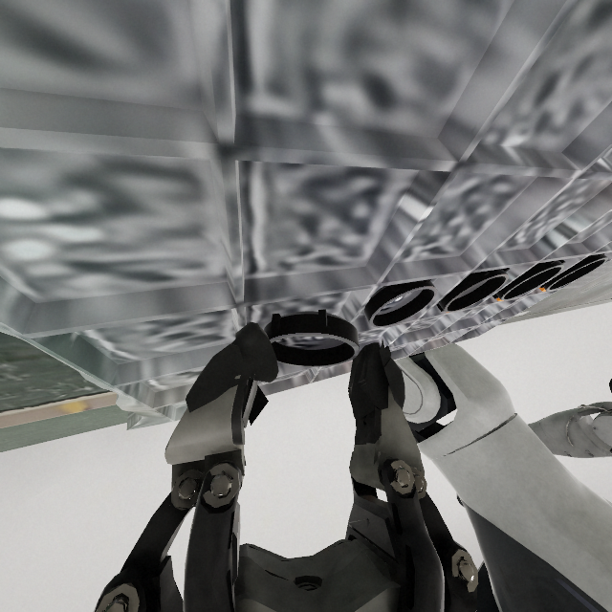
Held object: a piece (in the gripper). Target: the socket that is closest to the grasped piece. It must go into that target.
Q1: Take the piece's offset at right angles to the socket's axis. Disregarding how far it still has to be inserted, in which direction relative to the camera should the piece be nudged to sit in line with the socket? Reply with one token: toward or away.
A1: away
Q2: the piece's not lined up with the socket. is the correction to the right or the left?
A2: to the left
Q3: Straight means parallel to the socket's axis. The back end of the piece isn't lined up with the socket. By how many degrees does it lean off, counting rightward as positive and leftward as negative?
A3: -19°
